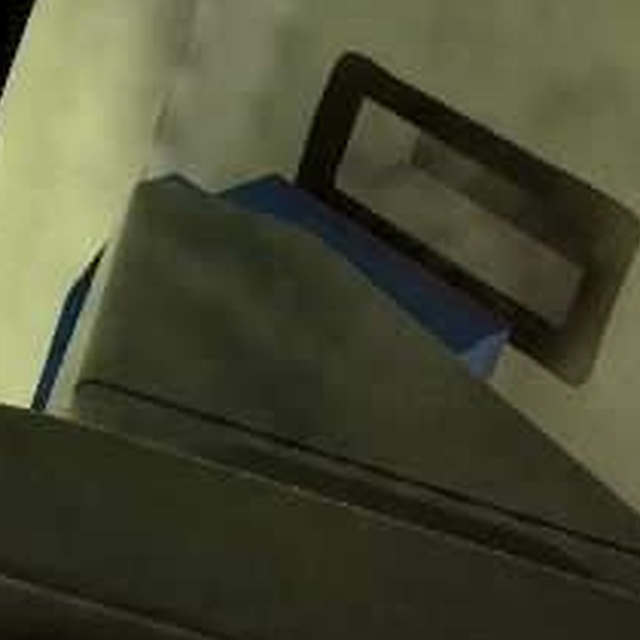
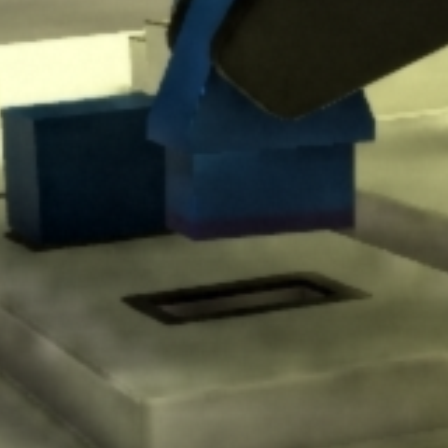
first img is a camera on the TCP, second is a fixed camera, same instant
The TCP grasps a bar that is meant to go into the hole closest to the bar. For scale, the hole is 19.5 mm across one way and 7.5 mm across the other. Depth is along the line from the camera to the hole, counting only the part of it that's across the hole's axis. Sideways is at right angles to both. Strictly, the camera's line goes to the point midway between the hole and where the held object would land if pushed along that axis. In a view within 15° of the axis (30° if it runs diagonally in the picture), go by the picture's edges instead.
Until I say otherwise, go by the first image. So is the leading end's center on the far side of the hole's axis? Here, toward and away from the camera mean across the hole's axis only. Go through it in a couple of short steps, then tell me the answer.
The first image: leading end at (372, 289), hole at (455, 210)
The second image: leading end at (259, 227), hole at (242, 297)
Let g be the gap along the axis, d the offset away from the first image's camera, and s the offset downward in the first image
s ≈ 2.9 mm
In the first image it looks 6.6 mm out along the axis: 0.54 g + 0.84 d - 0.02 s = 6.6
In the second image it looks 7.4 mm out along the axis: 0.96 g - 0.26 d - 0.07 s = 7.4
Solving: g = 8.6 mm, d = 2.4 mm
Final answer: Yes
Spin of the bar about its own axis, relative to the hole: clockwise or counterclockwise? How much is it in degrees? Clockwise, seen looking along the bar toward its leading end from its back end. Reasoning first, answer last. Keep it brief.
Across its leading end, its midline runs from (258, 215) to (494, 370)
Matched to the hole, that would run from (257, 217) to (495, 367)
So it's rolled about 1° clockwise
Final answer: 1° clockwise
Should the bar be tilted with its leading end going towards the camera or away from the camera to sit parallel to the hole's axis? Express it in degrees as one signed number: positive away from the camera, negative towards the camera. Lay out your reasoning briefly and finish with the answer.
If it were straight, the bar would be seen about 36° from end-on
It's seen about 35° from end-on
Its back end leans 36 - 35 = 1° towards the camera, so its leading end points away from the camera
Final answer: -1
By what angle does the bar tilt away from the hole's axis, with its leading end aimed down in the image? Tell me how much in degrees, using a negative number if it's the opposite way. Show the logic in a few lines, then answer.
Leading end at (372, 289)
10 mm back along its center line: (282, 332)
If it were straight, that would be at (278, 325)
The difference has a component of 8.1 px down in the image
At about 17.51 px/mm, that's 8.1 / 17.51 = 0.5 mm
Its back end leans asin(0.5 / 10) = 3° that way, so its leading end points up in the image
Final answer: -3
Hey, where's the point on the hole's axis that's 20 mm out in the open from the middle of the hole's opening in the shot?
(277, 271)
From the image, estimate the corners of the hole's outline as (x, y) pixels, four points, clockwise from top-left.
(359, 91), (600, 234), (559, 337), (324, 188)
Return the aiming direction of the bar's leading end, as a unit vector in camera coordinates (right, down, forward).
[0.58, -0.08, 0.81]
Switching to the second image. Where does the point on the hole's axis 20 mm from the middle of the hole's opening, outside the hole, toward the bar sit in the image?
(232, 118)
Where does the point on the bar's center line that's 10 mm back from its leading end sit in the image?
(259, 136)
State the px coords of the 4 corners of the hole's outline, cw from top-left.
(145, 299), (303, 277), (341, 294), (177, 317)
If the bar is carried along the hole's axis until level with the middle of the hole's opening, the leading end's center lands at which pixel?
(263, 304)
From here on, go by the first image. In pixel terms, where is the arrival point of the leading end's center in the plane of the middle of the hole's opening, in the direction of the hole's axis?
(443, 262)
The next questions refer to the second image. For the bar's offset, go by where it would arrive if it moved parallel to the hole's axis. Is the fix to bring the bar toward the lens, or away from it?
Away from the lens, 3.0 mm.
